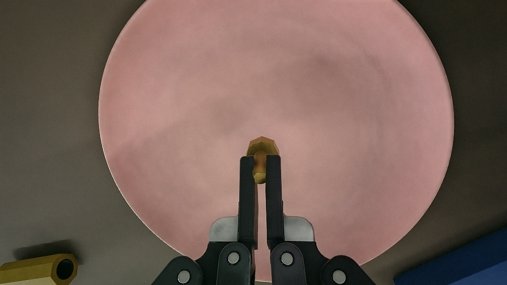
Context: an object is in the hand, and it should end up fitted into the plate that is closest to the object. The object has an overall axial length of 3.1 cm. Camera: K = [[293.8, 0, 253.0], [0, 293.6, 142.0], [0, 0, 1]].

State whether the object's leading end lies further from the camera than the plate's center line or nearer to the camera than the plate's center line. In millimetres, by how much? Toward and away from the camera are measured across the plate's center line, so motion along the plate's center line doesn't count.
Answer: nearer, 8 mm

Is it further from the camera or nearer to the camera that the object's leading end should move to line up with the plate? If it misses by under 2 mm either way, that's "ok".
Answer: further

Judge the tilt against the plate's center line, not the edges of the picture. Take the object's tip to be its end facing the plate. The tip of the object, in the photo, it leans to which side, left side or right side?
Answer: left

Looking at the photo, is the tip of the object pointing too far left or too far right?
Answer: It's pointing too far left.

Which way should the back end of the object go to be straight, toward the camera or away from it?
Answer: Away from the camera, by 4°.

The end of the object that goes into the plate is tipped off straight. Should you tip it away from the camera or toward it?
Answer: toward
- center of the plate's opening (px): [263, 155]
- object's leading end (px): [262, 150]
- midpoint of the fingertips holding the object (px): [261, 164]
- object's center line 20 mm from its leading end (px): [261, 167]
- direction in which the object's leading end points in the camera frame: [0.07, -0.35, 0.93]
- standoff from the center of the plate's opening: 11 mm
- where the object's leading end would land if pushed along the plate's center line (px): [265, 142]
